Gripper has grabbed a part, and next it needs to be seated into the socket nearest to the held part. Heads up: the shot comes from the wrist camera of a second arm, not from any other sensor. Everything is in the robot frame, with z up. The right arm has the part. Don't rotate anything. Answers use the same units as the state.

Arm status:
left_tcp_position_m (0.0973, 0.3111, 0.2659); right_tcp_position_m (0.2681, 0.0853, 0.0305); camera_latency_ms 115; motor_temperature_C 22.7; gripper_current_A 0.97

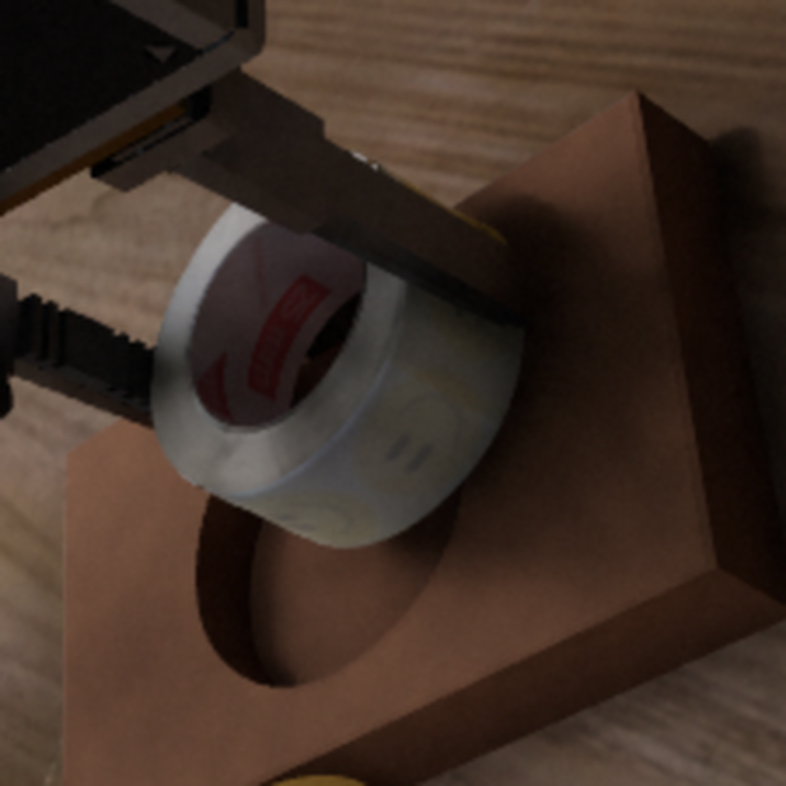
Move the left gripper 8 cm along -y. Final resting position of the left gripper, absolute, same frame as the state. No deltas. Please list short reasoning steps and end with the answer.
Now at (0.0973, 0.3111, 0.2659)
Move by (0.0000, -0.0800, 0.0000)
x: 0.0973 + 0.0000 = 0.0973
y: 0.3111 - 0.0800 = 0.2311
z: 0.2659 + 0.0000 = 0.2659
Answer: (0.0973, 0.2311, 0.2659)

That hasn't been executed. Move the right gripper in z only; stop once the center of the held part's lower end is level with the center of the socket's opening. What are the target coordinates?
(0.2681, 0.0853, 0.0283)
